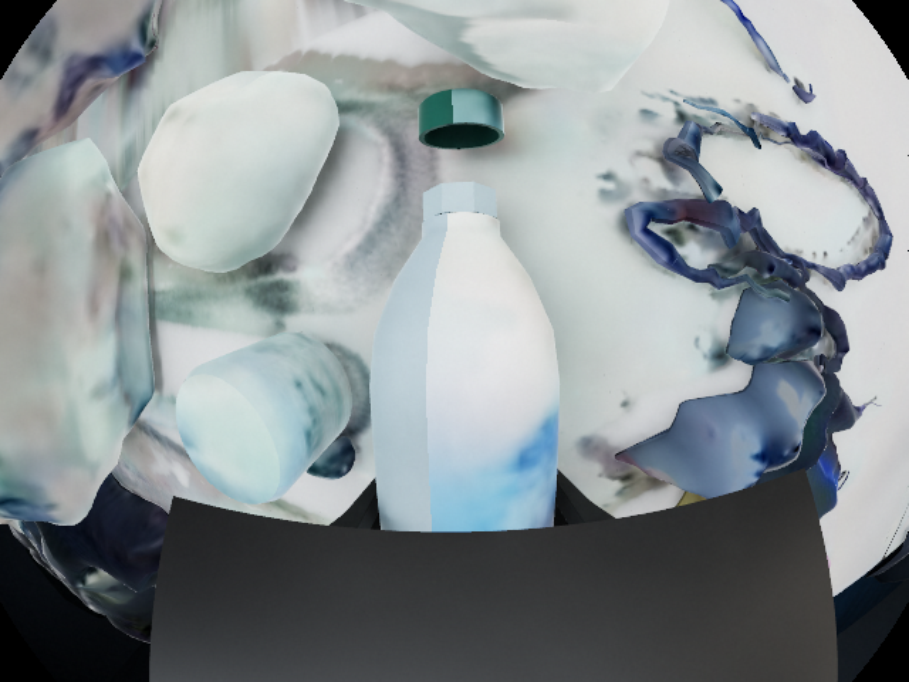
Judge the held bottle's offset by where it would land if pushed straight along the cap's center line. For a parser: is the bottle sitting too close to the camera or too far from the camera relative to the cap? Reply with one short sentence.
It is too close to the camera.
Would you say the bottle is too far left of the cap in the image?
Yes
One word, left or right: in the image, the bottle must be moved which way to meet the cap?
right
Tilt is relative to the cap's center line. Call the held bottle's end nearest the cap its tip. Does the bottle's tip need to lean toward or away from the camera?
It needs to lean toward the camera.
